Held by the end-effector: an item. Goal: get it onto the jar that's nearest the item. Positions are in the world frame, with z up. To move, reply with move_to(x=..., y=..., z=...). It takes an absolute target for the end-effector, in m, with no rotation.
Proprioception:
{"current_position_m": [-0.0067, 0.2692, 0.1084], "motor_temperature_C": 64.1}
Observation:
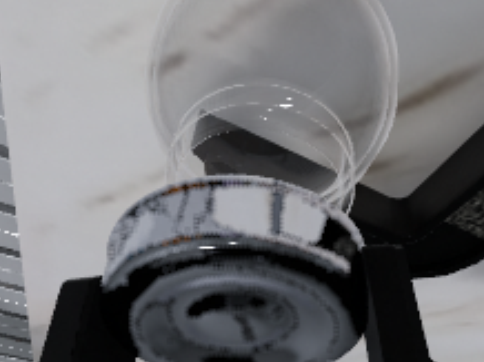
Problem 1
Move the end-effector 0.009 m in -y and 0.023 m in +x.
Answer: move_to(x=0.0163, y=0.2602, z=0.1084)
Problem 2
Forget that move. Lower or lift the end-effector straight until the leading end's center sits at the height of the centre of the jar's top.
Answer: move_to(x=-0.0067, y=0.2692, z=0.0809)
